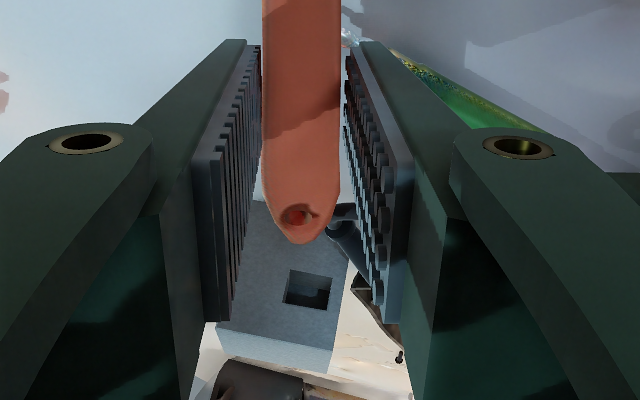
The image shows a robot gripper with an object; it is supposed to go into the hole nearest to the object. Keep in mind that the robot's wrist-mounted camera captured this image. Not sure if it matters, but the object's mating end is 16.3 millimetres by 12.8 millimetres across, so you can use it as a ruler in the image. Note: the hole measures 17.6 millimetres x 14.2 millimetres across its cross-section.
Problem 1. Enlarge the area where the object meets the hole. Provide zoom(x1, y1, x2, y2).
zoom(110, 60, 390, 340)
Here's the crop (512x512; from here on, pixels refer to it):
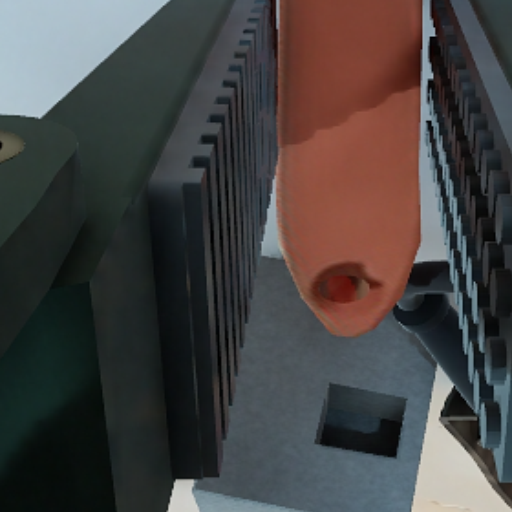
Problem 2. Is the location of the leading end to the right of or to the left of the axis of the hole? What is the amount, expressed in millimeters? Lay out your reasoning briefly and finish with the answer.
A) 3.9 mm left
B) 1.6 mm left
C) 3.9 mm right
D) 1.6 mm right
Leading end at (348, 305), hole at (361, 420)
Gap along the axis ≈ 55.2 mm
Pushed straight in, it lands at (343, 419)
Its miss has a component of 18.4 px to the left
Scale that way ≈ 4.67 px/mm
Offset = 18.4 / 4.67 = 3.9 mm
Answer: A
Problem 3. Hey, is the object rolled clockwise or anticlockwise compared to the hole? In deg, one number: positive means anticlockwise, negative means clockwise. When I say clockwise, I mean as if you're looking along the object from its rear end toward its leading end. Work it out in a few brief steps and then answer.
Across its leading end, its midline runs from (331, 304) to (364, 305)
Matched to the hole, that would run from (331, 301) to (364, 308)
So it's rolled about 12° anticlockwise
Answer: 12
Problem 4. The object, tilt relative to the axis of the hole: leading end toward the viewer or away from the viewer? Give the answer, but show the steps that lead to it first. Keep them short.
Leading end at (348, 305)
50 mm back along its center line: (362, 99)
If it were straight, that would be at (356, 126)
The difference has a component of 27.7 px away from the viewer
At about 6.45 px/mm, that's 27.7 / 6.45 = 4.3 mm
Its rear end leans asin(4.3 / 50) = 5° that way, so its leading end points toward the viewer
Answer: Toward
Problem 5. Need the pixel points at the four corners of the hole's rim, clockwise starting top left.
(328, 382), (407, 398), (395, 460), (313, 443)
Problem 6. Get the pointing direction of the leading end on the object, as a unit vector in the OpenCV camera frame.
[-0.07, 0.56, 0.83]
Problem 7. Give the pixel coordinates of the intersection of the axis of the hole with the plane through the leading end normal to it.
(371, 306)
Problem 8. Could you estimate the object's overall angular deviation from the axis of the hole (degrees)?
5
